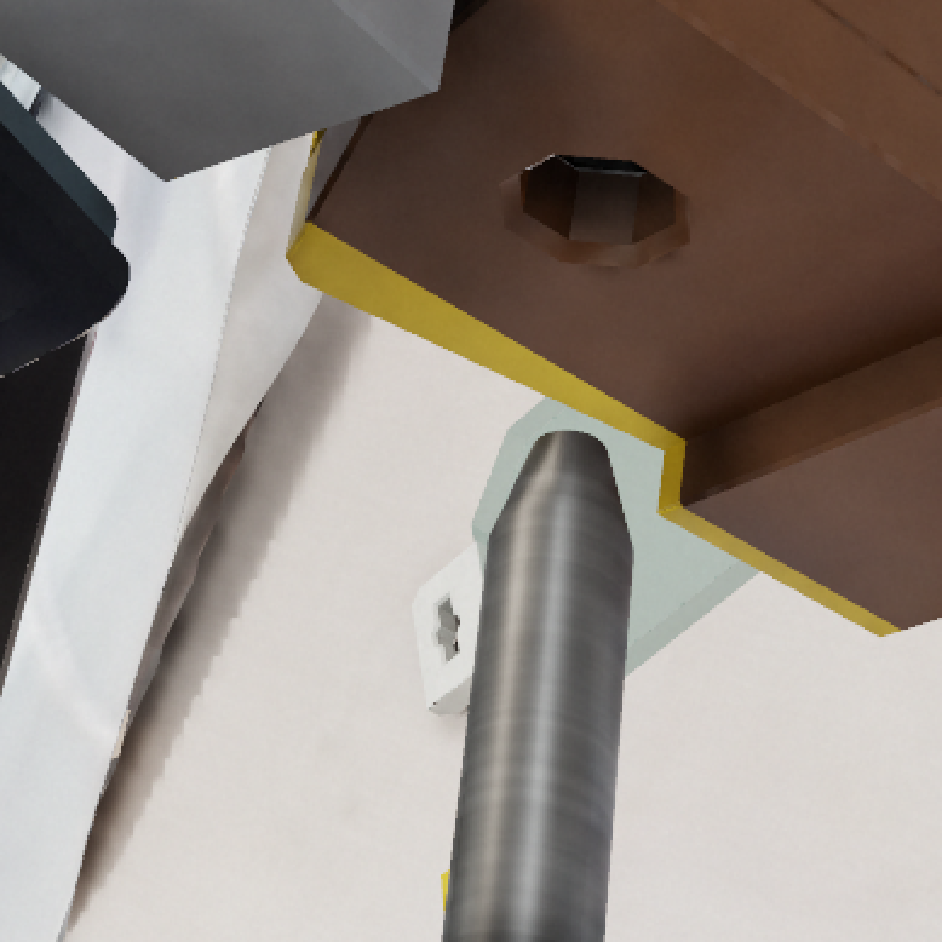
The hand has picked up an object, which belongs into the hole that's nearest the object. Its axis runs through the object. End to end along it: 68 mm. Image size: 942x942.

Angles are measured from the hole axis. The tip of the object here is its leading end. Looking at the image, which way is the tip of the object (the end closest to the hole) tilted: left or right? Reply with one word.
left
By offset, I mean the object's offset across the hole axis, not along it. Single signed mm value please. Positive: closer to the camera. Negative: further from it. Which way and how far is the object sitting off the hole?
-8.8
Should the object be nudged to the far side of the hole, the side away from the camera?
No
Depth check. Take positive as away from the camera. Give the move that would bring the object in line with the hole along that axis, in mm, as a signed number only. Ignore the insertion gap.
-8.8
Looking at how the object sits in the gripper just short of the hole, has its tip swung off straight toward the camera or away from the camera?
Its tip has swung 7° away from the camera.
